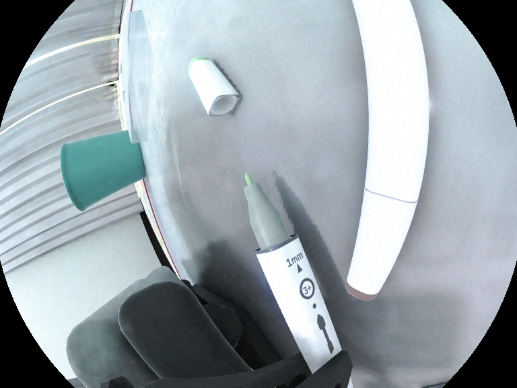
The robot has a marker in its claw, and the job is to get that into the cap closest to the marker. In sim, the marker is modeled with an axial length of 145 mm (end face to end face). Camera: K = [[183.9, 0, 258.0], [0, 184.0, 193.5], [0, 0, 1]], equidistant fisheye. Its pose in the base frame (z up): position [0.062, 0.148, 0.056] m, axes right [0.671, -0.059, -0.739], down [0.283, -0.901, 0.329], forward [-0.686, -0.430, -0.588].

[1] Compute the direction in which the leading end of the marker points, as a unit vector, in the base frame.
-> [-0.63, 0.77, -0.12]
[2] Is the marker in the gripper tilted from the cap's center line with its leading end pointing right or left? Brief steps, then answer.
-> Leading end at (245, 172)
50 mm back along its center line: (295, 289)
If it were straight, that would be at (307, 281)
The difference has a component of 14.0 px left
At about 2.54 px/mm, that's 14.0 / 2.54 = 5.5 mm
Its back end leans asin(5.5 / 50) = 6° that way, so its leading end points right
Final answer: right
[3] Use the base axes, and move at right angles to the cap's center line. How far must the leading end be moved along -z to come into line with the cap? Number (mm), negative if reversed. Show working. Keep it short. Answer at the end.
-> Move right ≈ 6.3 mm, along [0.47, 0.41, -0.78]
Move farther from the camera ≈ 2.6 mm, along [-0.59, -0.51, -0.63]
z: 6.3 × -0.78 + 2.6 × -0.63 = -6.6 mm
Final answer: 6.6
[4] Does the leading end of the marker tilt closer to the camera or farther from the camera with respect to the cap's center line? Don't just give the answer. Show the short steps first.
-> If it were straight, the marker would be seen about 75° from end-on
It's seen about 73° from end-on
Its back end leans 75 - 73 = 2° closer to the camera, so its leading end points farther from the camera
Final answer: farther
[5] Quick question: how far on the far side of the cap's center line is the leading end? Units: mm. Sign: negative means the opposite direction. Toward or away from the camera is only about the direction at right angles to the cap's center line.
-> -2.6
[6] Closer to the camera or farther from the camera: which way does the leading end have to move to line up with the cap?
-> farther
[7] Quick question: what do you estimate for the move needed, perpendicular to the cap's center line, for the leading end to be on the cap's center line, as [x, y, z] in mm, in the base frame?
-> [1.5, 1.3, -6.5]
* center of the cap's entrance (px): (224, 105)
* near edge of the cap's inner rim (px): (220, 98)
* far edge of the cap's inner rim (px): (227, 112)
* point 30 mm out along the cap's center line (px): (254, 156)
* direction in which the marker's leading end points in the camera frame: [-0.38, -0.91, 0.17]
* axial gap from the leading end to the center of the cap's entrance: 34.7 mm
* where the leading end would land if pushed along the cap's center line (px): (210, 109)
